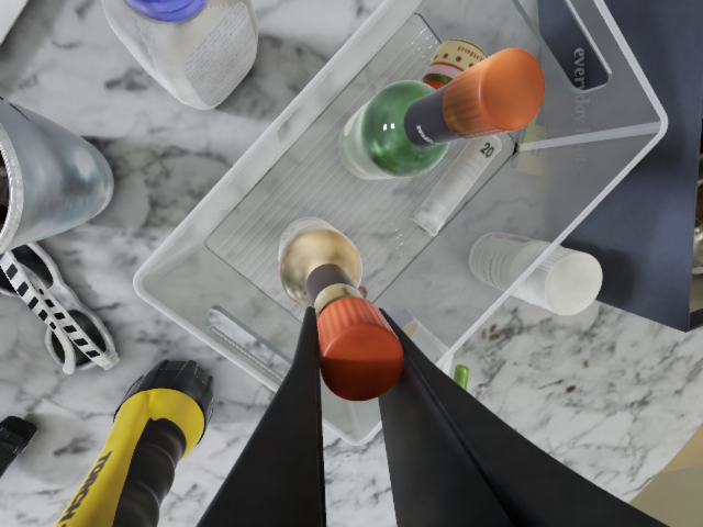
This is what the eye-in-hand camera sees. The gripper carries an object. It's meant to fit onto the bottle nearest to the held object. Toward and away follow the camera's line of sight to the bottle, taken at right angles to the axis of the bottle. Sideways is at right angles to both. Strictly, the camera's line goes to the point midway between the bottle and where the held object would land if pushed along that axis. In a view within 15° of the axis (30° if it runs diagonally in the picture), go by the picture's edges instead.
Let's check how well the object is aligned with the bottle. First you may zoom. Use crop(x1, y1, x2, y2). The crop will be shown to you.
crop(280, 270, 420, 410)
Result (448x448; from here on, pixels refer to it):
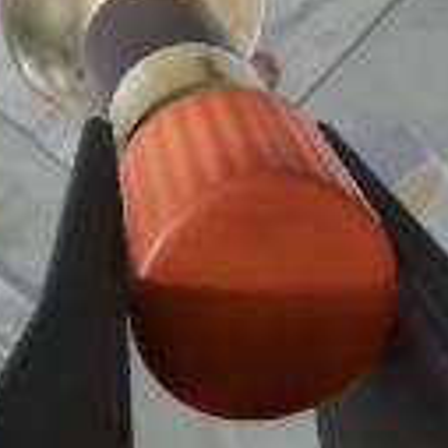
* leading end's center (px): [224, 196]
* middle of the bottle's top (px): [209, 164]
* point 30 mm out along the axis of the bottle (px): [269, 295]
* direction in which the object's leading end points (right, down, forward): [-0.18, -0.22, 0.96]
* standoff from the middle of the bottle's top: 13 mm
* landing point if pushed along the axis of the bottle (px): [202, 148]
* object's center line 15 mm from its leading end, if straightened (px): [255, 265]

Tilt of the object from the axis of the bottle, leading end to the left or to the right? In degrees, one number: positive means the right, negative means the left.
0.7

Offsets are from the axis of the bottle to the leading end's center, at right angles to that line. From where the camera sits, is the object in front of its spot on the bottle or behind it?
in front

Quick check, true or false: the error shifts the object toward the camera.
True
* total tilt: 0.8 degrees
